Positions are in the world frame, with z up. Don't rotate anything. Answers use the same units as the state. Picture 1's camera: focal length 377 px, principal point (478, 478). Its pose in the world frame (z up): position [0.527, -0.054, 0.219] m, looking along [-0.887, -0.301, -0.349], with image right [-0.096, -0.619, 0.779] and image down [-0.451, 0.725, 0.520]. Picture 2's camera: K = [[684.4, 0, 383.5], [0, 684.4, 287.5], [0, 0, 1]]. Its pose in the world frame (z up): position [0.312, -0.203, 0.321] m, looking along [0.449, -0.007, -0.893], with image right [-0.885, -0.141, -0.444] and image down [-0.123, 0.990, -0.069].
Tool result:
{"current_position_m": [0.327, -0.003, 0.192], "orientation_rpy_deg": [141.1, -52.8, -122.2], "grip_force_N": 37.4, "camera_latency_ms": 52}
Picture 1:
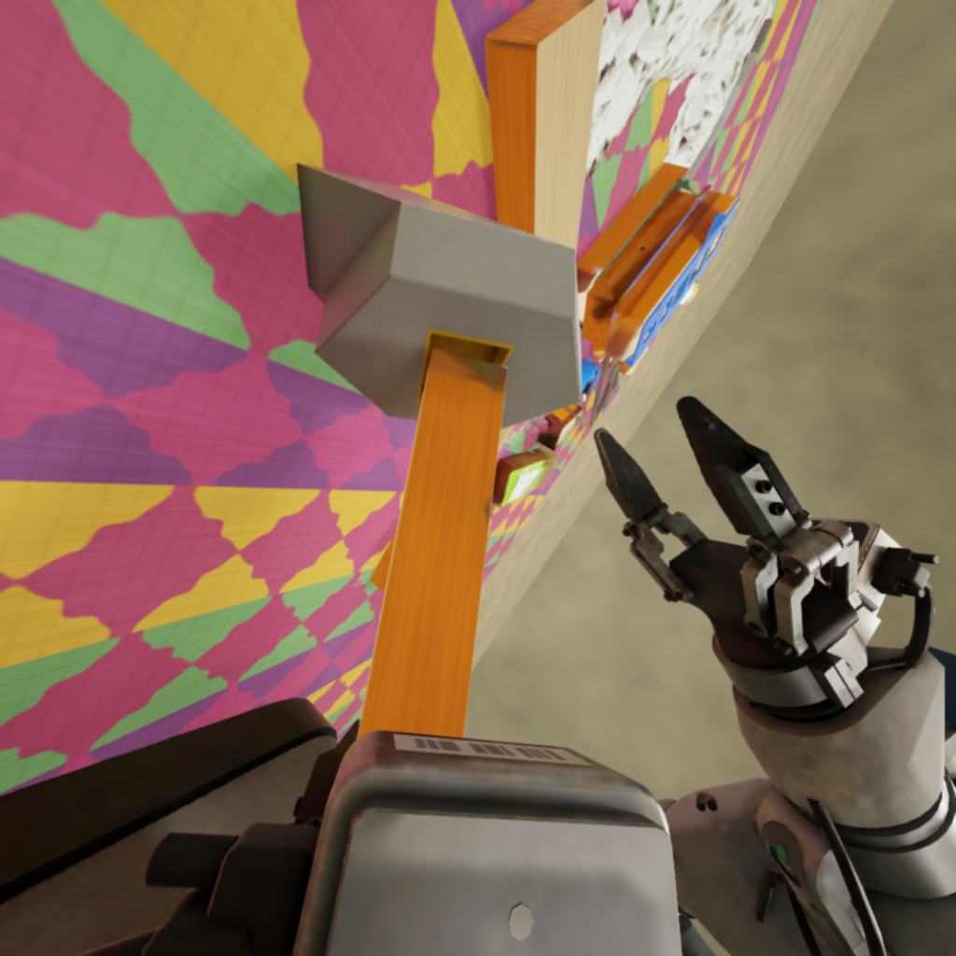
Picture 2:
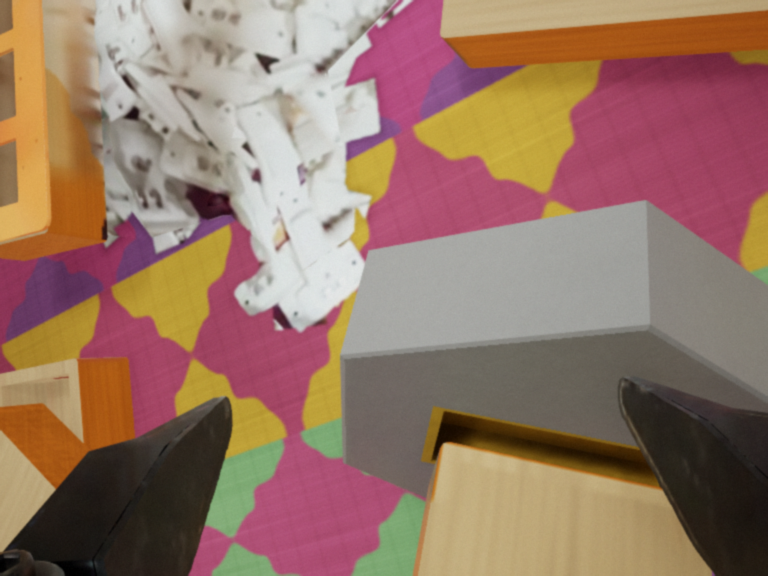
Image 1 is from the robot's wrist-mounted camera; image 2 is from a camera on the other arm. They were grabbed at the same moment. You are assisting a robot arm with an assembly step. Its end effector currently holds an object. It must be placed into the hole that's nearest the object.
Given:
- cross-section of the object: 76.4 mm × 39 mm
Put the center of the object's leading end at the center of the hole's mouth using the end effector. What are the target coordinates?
[0.329, -0.009, 0.187]
